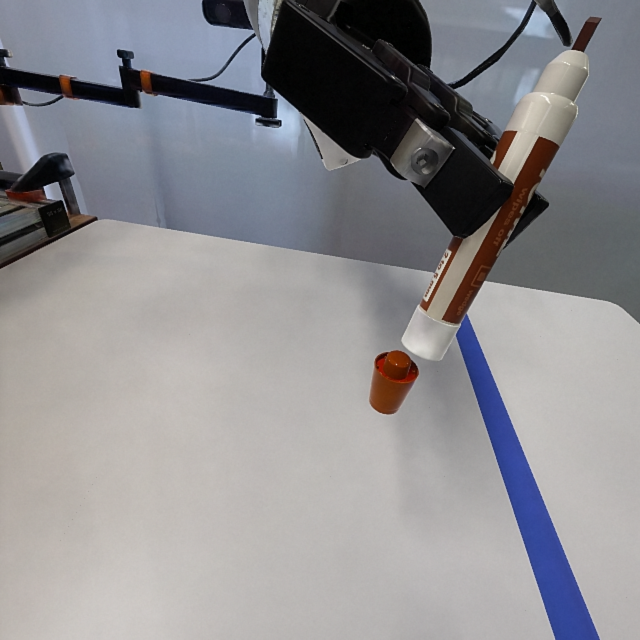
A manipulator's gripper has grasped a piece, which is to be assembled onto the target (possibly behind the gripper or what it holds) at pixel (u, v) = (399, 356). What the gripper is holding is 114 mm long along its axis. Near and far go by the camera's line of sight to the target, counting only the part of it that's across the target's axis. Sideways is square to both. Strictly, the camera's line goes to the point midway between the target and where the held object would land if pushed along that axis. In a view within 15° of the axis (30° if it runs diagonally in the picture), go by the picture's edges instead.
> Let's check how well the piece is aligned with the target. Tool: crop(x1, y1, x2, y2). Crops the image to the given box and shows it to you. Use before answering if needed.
crop(360, 250, 480, 370)
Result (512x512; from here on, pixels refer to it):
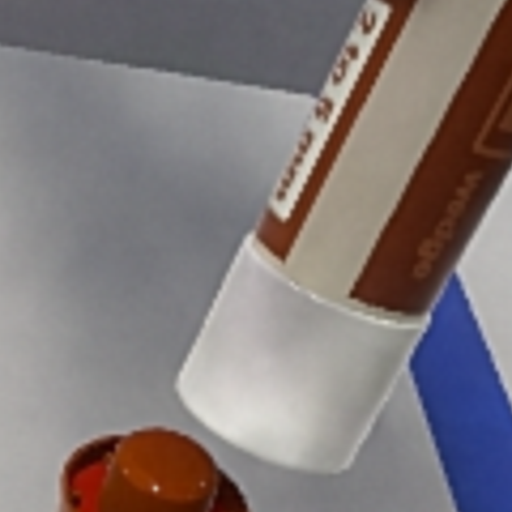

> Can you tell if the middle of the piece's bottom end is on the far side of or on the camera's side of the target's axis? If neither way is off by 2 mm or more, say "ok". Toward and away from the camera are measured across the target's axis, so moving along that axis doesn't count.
far side

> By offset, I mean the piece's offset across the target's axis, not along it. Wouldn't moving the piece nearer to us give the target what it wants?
Yes

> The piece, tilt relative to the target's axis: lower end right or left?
left

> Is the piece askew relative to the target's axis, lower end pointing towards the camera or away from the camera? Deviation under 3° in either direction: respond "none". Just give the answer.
towards

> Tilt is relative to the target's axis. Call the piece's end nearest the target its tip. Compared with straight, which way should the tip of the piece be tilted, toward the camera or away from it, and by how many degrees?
Away from the camera, 13°

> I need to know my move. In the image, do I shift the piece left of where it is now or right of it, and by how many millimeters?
Left of it, 6.9 mm

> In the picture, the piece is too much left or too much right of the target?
Too much right

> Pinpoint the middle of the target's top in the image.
[170, 456]

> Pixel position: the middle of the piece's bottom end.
[261, 421]

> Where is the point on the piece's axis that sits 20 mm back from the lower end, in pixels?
[355, 242]

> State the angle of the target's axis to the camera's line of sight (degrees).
52

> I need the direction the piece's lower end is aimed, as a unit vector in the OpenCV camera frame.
[-0.31, 0.86, 0.41]

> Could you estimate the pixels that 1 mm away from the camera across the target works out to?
6.4

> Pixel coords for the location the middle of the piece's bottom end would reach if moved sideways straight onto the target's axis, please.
[177, 435]

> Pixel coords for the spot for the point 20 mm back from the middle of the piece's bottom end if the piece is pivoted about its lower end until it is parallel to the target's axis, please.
[327, 252]

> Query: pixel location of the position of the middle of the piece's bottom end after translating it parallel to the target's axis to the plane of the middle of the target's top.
[253, 442]
